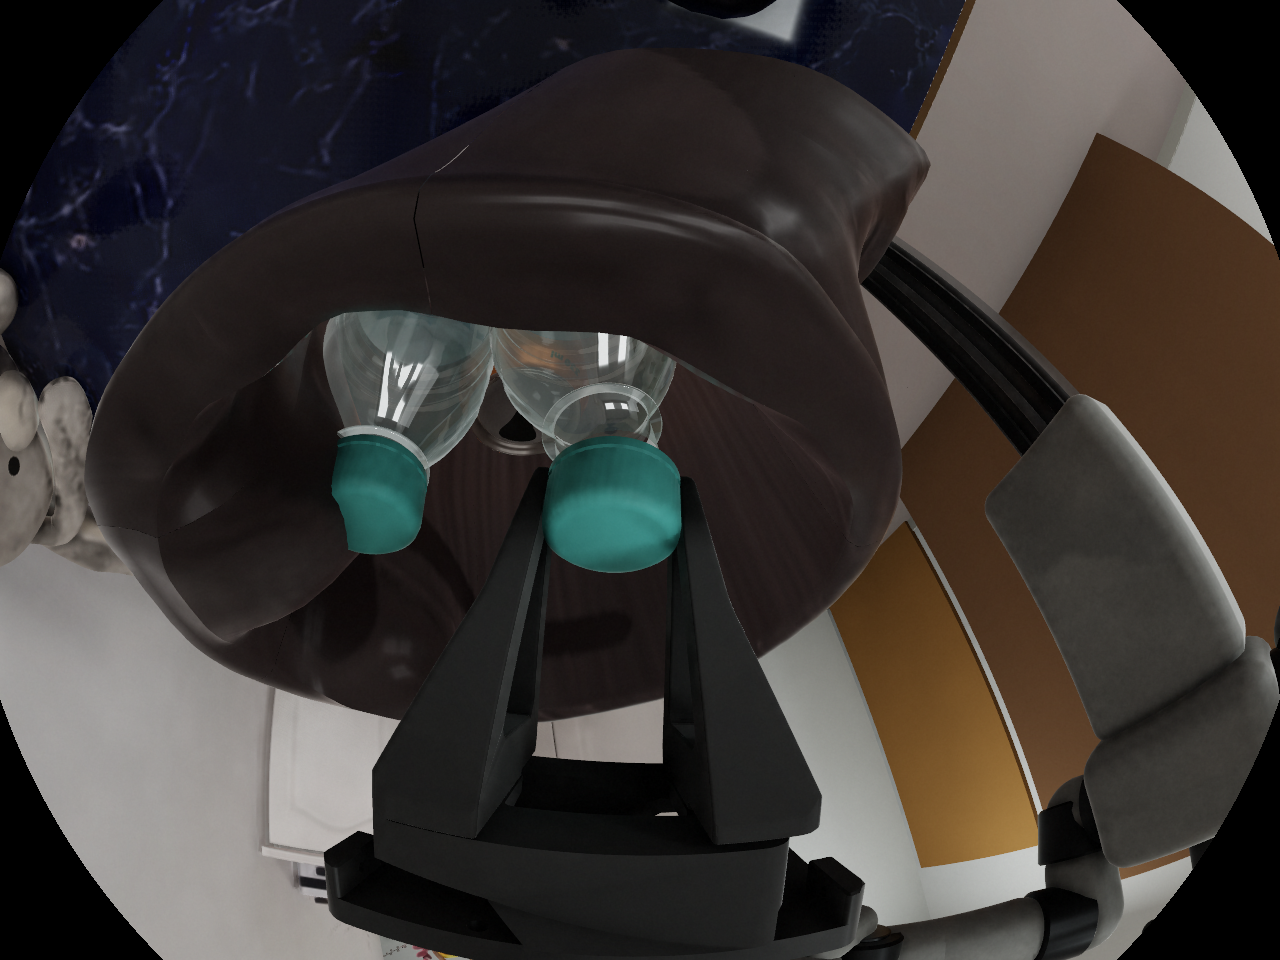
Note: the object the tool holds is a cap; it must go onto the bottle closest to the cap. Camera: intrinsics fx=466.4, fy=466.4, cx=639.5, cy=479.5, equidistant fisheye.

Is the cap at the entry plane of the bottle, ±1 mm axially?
No
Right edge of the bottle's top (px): (663, 422)
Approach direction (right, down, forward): [-0.20, -0.75, 0.63]
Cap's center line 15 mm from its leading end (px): (610, 535)
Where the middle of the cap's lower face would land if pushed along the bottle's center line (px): (603, 433)
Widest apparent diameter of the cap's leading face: 132 px
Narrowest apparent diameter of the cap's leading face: 86 px
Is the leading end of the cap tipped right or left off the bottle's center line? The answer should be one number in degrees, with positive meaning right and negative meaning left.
12
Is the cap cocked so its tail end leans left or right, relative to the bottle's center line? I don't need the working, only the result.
Left
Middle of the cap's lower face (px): (614, 483)
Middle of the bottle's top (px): (603, 434)
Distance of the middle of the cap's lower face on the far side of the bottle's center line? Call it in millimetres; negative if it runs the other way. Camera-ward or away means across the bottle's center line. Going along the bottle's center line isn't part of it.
-0.4
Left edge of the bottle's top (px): (543, 447)
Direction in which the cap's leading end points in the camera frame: [0.01, -0.76, 0.65]
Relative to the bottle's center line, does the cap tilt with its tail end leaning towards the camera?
Yes
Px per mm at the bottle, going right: 3.8
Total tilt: 12°
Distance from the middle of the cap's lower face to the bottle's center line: 0.4 mm
